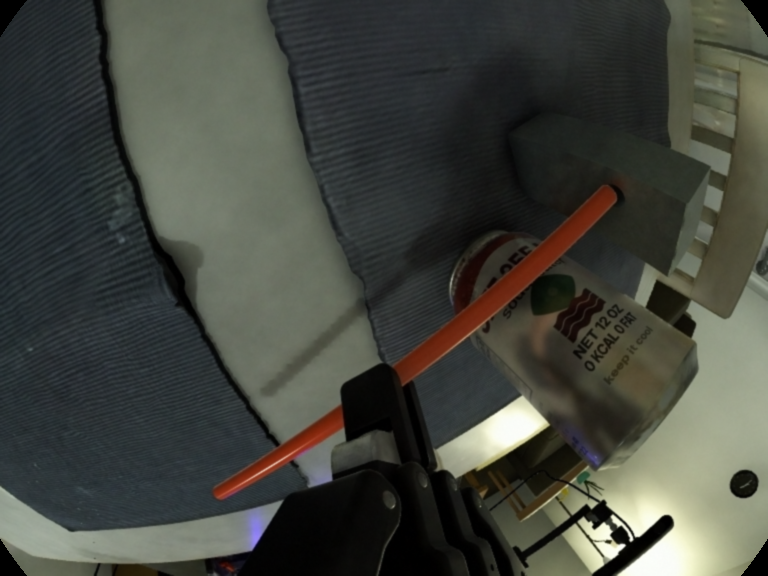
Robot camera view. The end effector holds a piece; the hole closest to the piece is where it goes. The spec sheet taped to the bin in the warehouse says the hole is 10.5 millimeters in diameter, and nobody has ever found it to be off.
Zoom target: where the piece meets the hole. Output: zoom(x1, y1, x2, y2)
zoom(560, 140, 660, 240)
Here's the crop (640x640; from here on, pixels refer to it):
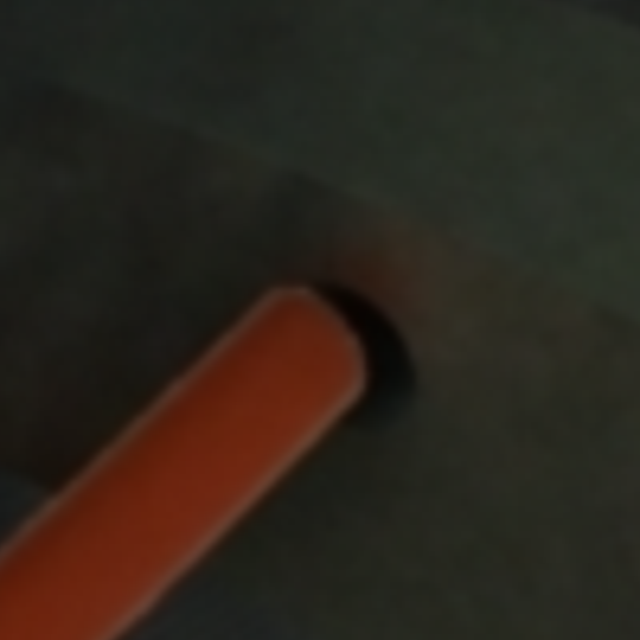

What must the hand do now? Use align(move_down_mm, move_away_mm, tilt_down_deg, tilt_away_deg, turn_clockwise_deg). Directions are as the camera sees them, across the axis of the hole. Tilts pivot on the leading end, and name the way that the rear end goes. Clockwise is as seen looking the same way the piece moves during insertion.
align(2.1, 0.6, -1, -9, 0)
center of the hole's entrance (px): (347, 358)
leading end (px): (315, 342)
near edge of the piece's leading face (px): (341, 316)
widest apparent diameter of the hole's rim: 172 px
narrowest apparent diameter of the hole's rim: 109 px
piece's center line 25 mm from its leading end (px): (66, 586)
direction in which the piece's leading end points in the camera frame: [0.76, -0.63, -0.13]
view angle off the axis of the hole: 45.9°
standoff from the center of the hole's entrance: 1.9 mm
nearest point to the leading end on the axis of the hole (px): (333, 372)
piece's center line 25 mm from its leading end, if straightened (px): (86, 558)
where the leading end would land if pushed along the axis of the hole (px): (330, 328)
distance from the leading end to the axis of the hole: 2.2 mm
